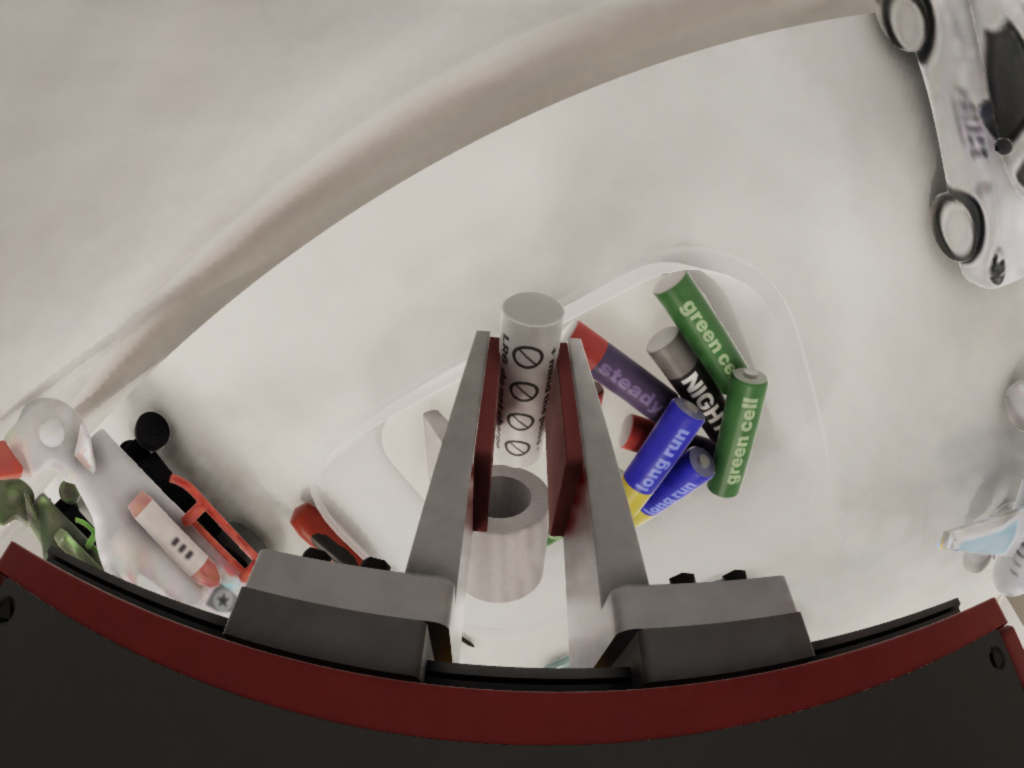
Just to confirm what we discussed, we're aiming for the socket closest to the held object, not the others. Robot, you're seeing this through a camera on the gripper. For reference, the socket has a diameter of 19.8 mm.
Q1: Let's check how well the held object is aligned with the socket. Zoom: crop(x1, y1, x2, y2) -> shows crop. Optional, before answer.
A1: crop(340, 300, 690, 650)
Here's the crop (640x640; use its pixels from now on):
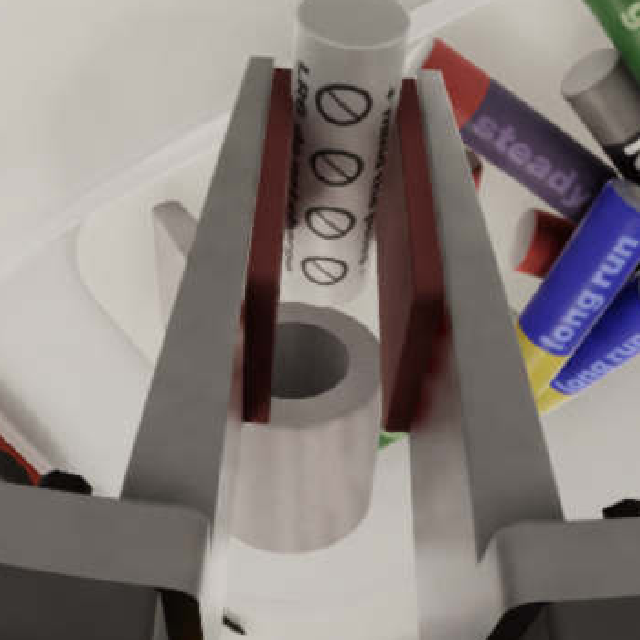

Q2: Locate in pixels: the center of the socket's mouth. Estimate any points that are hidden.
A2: (291, 358)

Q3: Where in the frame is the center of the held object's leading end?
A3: (323, 281)

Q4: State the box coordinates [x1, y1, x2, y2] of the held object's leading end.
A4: [283, 251, 362, 313]

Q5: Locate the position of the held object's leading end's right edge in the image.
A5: (362, 283)

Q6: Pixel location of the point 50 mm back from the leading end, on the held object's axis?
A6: (353, 13)

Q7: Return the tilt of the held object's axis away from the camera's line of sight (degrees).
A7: 39 degrees

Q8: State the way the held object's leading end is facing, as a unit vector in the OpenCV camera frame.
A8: [-0.07, 0.74, 0.67]

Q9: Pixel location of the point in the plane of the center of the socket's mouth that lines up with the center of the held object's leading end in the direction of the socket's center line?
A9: (319, 357)

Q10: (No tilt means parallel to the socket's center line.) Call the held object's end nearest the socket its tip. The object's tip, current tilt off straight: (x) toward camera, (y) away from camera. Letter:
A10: y

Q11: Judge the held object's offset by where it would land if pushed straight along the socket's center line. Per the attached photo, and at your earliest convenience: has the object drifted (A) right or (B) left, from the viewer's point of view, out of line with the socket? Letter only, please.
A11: A

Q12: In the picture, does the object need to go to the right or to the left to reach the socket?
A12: It needs to go to the left.

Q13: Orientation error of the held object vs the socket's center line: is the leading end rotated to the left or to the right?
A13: Left

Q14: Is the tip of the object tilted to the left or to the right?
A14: The tip is tilted to the left.
